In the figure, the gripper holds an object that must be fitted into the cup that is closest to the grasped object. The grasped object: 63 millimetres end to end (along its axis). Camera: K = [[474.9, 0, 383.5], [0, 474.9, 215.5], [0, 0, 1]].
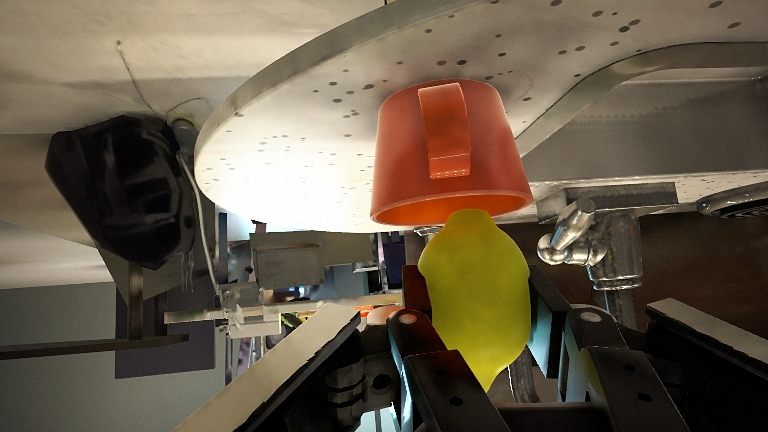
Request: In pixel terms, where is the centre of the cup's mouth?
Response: [450, 212]
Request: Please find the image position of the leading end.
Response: [469, 210]
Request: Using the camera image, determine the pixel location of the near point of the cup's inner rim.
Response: [446, 197]
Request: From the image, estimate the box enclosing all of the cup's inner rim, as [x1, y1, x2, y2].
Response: [376, 195, 526, 225]
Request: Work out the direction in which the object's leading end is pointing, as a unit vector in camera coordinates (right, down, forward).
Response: [0.01, -0.97, 0.26]
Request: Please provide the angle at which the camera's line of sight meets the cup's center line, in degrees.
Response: 80°
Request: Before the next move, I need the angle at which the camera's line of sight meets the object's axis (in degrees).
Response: 75°
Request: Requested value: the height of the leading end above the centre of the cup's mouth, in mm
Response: 0.4 mm
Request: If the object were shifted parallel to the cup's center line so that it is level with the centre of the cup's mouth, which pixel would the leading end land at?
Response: [469, 209]
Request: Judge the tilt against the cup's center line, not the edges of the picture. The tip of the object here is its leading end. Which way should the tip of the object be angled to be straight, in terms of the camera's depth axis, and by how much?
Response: Toward the camera, 5°
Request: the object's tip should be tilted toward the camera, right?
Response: yes
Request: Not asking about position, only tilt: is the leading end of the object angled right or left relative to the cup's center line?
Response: right
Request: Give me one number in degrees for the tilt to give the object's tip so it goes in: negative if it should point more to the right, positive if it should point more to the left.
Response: +4°
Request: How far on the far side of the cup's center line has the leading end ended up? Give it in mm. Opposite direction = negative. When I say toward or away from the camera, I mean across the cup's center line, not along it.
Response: -2.7
